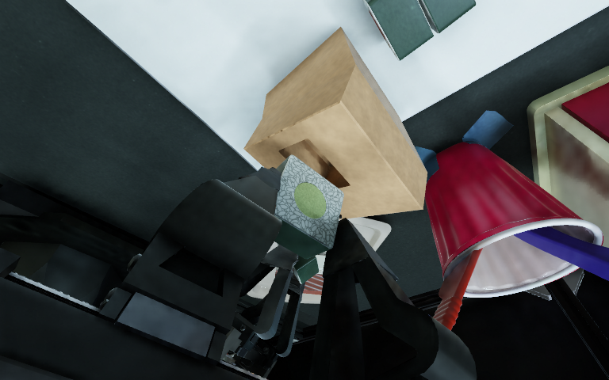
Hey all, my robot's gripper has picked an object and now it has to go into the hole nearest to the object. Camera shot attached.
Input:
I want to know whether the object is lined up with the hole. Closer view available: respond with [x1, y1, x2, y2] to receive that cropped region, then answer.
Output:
[200, 80, 380, 260]
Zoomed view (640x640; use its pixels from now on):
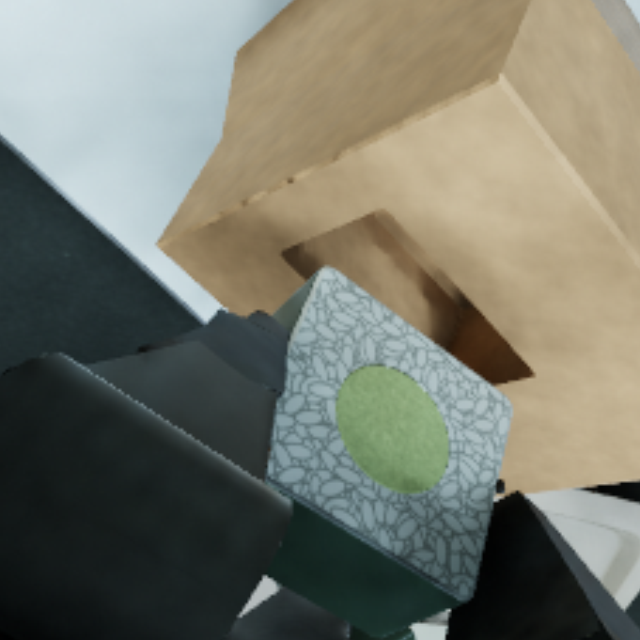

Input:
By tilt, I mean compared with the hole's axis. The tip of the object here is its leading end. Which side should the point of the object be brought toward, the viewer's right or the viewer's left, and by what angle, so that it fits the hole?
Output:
The viewer's right, 2°

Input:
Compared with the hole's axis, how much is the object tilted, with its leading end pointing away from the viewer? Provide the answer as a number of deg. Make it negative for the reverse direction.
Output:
+8

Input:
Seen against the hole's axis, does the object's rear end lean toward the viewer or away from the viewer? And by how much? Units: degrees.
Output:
8 degrees toward

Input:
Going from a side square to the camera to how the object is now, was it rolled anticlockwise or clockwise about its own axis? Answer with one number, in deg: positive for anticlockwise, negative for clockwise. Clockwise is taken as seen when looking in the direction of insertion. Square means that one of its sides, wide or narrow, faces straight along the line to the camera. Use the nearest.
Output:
-23

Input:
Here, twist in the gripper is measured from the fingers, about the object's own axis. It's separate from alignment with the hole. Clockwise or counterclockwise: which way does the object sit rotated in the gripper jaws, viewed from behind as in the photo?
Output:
Counterclockwise

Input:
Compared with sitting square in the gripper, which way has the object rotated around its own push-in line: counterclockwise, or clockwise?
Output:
It has rotated counterclockwise, by 2 degrees.

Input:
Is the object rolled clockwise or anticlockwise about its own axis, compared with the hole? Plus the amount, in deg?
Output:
14 degrees anticlockwise

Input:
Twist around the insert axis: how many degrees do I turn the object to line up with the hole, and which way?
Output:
14°, clockwise

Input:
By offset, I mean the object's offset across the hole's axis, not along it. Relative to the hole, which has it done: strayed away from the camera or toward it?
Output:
toward

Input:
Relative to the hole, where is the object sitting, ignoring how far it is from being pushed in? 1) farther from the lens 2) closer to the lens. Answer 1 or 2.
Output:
2
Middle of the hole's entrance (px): [409, 314]
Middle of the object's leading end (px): [384, 363]
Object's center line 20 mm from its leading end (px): [348, 463]
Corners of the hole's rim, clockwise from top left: [276, 252], [384, 207], [538, 375], [428, 400]
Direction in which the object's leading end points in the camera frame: [0.27, -0.72, 0.64]
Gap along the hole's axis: 13.4 mm
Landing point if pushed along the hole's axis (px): [411, 299]
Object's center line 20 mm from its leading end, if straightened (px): [340, 471]
